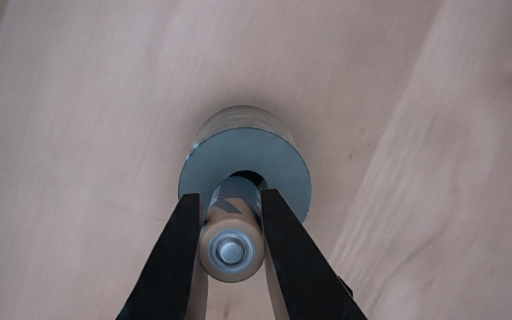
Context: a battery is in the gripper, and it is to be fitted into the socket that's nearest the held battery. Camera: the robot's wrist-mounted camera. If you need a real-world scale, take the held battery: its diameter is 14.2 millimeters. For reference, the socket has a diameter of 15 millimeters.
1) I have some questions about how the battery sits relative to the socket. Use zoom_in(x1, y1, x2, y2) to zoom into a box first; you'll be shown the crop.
zoom_in(130, 110, 310, 290)
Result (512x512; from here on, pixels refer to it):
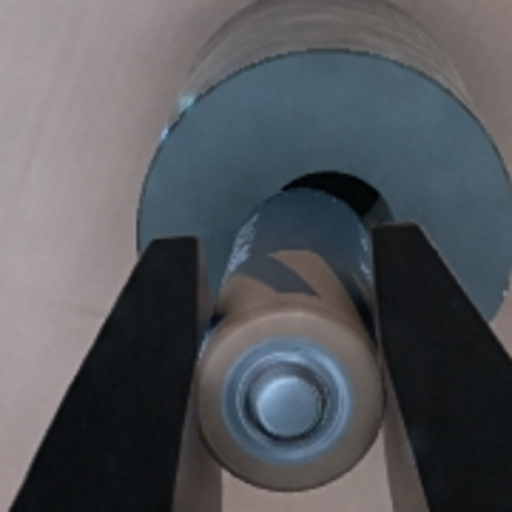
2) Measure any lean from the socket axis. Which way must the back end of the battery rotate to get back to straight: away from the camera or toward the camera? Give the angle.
Away from the camera, 5°
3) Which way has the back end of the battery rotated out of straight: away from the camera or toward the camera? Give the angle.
Toward the camera, 5°
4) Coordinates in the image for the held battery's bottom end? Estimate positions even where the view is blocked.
(302, 254)
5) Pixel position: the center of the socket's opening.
(327, 238)
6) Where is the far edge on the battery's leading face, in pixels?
(304, 320)
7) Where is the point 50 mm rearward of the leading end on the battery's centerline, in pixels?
(287, 406)
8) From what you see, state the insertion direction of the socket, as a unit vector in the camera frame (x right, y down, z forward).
[-0.03, -0.23, 0.97]
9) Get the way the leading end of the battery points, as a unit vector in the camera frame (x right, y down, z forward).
[-0.01, -0.14, 0.99]
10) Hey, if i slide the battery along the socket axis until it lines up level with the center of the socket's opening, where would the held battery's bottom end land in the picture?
(302, 237)
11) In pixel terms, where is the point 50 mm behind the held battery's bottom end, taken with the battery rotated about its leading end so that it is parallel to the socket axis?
(301, 464)
